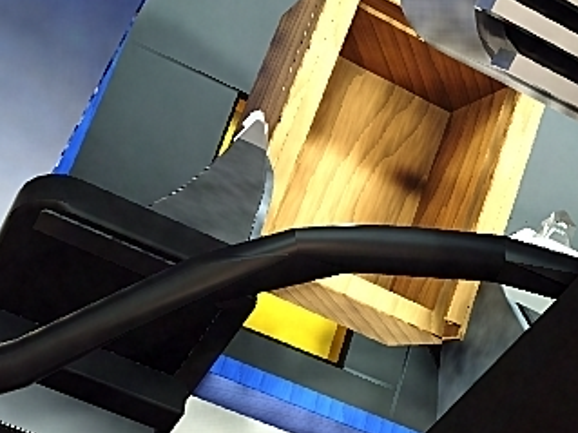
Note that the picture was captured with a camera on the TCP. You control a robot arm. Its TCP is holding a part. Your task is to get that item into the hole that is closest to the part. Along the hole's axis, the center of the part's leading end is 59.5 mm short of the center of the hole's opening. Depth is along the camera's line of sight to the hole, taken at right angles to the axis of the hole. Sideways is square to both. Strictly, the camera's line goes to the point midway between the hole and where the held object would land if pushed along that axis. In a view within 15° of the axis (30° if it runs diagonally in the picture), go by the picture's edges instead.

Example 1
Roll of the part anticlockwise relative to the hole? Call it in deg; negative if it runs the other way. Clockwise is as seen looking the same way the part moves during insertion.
-1.0

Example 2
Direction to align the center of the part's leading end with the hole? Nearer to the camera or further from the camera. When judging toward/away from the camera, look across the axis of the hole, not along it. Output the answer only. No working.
Further

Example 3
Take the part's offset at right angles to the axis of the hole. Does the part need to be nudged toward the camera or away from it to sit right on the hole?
Away from it

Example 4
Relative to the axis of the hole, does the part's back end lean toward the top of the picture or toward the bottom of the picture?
Down

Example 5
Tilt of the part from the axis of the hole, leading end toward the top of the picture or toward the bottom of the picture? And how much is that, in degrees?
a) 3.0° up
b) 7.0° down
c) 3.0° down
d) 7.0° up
a

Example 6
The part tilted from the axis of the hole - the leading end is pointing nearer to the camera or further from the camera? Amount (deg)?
Further, 4.2°

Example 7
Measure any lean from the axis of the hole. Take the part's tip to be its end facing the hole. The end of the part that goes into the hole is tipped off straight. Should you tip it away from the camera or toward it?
toward
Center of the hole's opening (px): (290, 228)
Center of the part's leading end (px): (334, 179)
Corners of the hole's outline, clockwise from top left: (239, 92), (401, 168), (341, 367), (163, 295)
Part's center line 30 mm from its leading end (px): (396, 153)
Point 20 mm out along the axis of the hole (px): (320, 212)
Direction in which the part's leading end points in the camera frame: [-0.36, 0.16, 0.92]
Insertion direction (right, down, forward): [-0.39, 0.24, 0.89]
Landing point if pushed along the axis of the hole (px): (240, 234)
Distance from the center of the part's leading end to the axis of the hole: 13.7 mm
